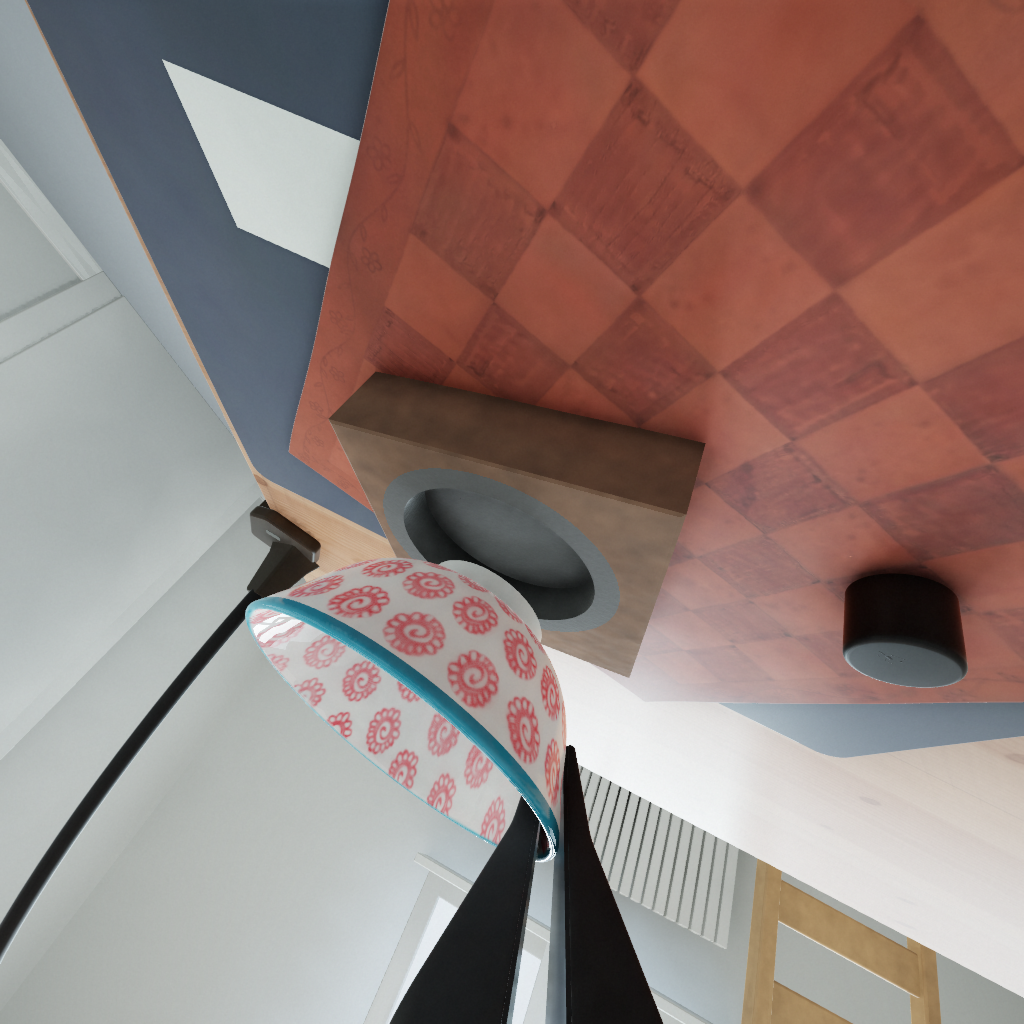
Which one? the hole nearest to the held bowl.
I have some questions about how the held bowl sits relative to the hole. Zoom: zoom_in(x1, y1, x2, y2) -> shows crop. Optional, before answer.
zoom_in(330, 380, 750, 800)
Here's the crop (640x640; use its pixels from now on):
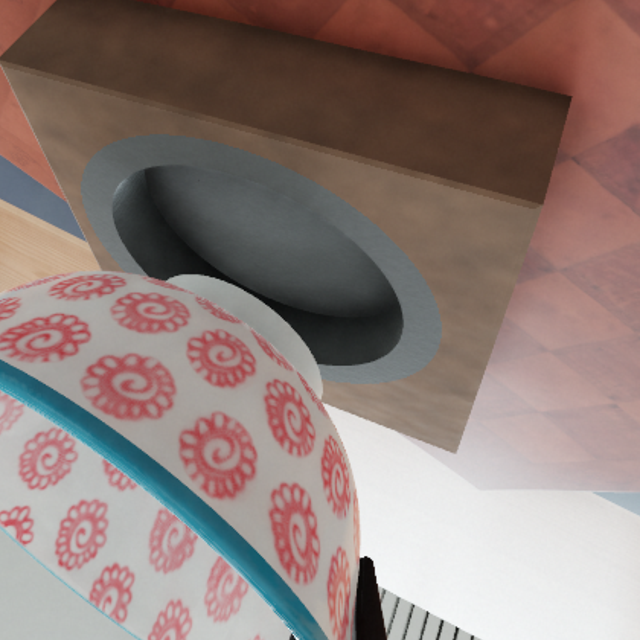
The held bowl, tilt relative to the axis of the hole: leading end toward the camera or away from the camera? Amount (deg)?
away, 6 degrees
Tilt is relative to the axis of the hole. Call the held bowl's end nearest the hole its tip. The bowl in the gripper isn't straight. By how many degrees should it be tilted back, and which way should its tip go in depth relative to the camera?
6°, tip toward the camera
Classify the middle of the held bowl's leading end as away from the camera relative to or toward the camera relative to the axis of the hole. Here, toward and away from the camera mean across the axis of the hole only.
away
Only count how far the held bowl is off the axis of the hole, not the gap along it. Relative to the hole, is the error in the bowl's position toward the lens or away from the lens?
Away from the lens
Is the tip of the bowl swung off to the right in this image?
Yes.
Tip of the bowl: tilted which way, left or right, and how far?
9° to the right
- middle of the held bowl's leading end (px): [238, 345]
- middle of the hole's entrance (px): [250, 277]
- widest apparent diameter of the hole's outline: 320 px
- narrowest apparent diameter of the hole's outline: 148 px
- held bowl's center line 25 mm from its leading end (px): [182, 420]
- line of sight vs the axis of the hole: 63 degrees
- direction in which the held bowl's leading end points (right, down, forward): [0.50, -0.59, 0.63]
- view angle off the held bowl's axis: 62 degrees
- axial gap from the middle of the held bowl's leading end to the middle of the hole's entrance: 16.4 mm
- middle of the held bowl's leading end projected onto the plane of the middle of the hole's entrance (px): [264, 294]
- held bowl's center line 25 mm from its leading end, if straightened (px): [193, 432]
